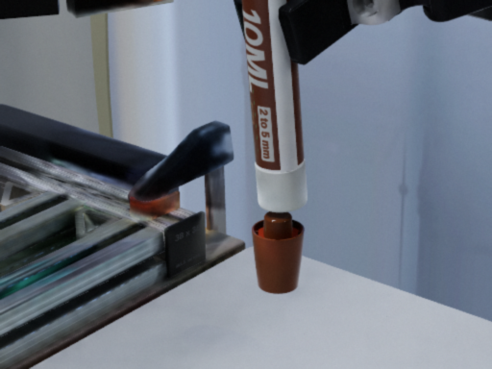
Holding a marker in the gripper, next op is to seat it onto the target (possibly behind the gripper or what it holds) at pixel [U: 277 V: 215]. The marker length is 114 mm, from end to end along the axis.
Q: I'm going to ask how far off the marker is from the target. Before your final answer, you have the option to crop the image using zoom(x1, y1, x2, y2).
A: zoom(220, 100, 370, 250)
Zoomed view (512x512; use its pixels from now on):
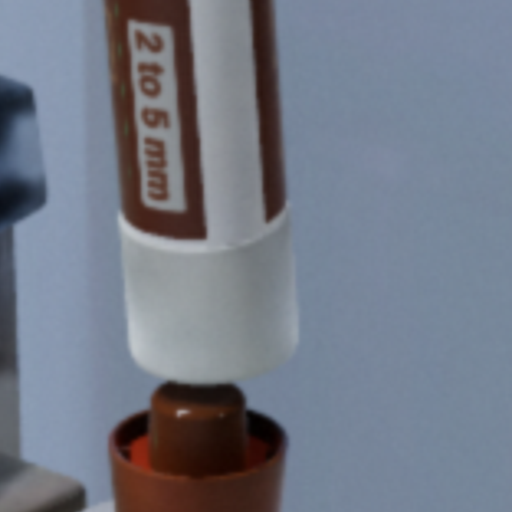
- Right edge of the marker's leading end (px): [299, 340]
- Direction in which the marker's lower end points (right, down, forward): [0.08, 0.88, 0.46]
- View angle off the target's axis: 65°

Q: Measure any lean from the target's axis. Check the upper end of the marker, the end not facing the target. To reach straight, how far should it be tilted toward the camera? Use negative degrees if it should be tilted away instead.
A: -4°

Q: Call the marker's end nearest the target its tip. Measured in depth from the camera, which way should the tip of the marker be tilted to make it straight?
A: Toward the camera
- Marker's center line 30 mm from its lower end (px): [195, 87]

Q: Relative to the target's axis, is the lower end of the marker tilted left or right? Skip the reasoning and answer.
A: Right

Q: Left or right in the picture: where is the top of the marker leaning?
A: Left
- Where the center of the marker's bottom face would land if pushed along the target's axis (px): [214, 370]
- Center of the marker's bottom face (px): [214, 345]
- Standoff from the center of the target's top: 0.3 cm

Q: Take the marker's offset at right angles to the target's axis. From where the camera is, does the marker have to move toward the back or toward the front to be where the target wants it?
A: front

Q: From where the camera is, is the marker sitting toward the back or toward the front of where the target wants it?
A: back
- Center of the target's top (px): [197, 393]
